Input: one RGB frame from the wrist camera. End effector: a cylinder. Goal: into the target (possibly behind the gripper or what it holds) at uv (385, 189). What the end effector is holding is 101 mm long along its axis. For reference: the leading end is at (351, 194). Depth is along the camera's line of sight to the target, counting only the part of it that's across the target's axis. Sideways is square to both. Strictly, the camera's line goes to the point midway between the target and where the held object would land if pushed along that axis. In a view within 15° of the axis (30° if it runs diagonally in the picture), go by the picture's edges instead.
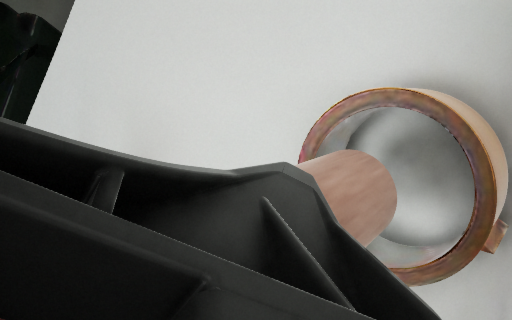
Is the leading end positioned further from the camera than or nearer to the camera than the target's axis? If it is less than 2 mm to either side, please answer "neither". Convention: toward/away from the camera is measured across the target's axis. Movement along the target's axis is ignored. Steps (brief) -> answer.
Leading end at (351, 194), target at (385, 189)
Gap along the axis ≈ 10.3 mm
Pushed straight in, it lands at (358, 190)
Its miss has a component of 23.9 px further from the camera
Scale that way ≈ 1.97 px/mm
Offset = 23.9 / 1.97 = 12.1 mm
Final answer: Further

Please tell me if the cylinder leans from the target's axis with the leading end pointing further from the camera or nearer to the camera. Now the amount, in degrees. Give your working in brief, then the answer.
Leading end at (351, 194)
20 mm back along its center line: (334, 204)
If it were straight, that would be at (333, 203)
The difference has a component of 0.2 px nearer to the camera
At about 2.08 px/mm, that's 0.2 / 2.08 = 0.1 mm
Its tail end leans asin(0.1 / 20) = 0° that way
Final answer: 0°

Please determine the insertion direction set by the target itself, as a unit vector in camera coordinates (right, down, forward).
[0.55, -0.12, 0.83]

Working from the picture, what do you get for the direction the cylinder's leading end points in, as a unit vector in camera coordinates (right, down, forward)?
[0.53, -0.14, 0.84]
